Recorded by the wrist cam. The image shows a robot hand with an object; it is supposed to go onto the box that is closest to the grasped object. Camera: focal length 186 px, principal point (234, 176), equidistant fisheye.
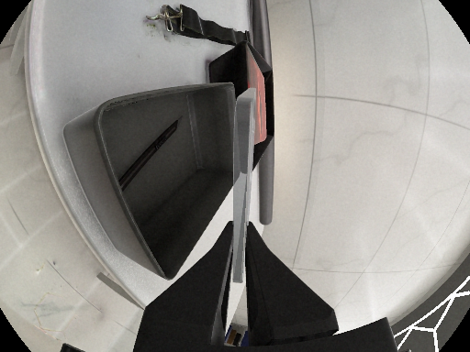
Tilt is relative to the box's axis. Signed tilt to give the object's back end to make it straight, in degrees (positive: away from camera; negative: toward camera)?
-13°
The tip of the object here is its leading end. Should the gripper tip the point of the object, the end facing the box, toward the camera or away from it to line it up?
Away from it
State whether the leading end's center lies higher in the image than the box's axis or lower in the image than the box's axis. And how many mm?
lower, 0.8 mm
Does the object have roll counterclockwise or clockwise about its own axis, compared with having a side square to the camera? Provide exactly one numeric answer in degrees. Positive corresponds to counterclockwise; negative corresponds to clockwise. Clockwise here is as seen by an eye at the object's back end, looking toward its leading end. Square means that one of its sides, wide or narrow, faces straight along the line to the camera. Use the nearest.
24
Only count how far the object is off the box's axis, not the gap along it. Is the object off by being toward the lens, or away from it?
Away from the lens, 25.9 mm.
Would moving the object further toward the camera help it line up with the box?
Yes
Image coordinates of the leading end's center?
(244, 160)
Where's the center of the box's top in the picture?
(206, 157)
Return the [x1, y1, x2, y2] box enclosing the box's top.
[92, 82, 240, 286]
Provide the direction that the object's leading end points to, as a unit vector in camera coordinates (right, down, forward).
[-0.99, -0.06, 0.09]
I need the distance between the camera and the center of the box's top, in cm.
17.9 cm
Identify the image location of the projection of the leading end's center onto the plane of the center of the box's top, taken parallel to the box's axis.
(217, 158)
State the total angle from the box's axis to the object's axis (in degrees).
13°
